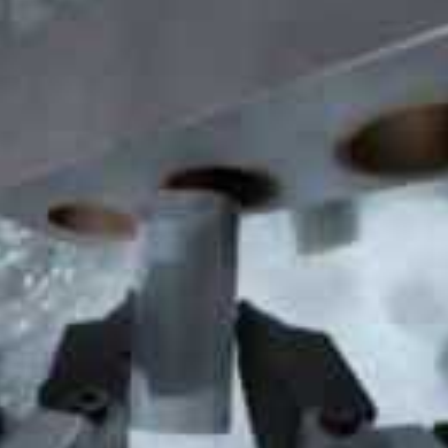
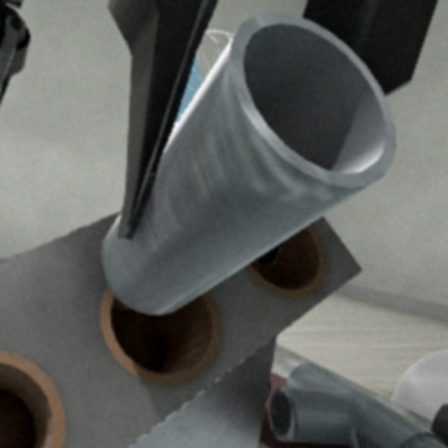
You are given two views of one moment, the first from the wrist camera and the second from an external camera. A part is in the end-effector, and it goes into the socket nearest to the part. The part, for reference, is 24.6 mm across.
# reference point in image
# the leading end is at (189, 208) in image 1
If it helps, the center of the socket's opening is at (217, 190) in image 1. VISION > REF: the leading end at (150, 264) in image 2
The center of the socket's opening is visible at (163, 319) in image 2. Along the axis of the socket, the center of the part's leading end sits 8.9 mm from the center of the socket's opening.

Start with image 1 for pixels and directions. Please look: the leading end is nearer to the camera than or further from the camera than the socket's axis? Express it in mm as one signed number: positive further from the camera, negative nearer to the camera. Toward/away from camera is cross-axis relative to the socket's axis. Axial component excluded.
-10

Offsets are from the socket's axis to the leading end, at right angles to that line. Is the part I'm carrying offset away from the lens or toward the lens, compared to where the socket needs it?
It's offset toward the lens.

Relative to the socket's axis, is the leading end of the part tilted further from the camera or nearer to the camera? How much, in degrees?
3° nearer

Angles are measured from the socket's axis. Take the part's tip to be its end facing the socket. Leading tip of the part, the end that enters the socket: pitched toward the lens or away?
Toward the lens
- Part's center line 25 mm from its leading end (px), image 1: (184, 311)
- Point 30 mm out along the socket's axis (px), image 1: (209, 304)
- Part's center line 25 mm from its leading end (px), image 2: (202, 212)
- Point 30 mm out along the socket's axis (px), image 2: (225, 270)
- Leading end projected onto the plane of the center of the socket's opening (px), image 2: (138, 279)
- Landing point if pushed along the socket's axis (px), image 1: (191, 172)

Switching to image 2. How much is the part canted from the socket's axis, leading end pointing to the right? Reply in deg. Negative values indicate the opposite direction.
-1

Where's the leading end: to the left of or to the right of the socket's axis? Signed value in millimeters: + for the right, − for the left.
-7

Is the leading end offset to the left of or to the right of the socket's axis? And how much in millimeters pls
7 mm left
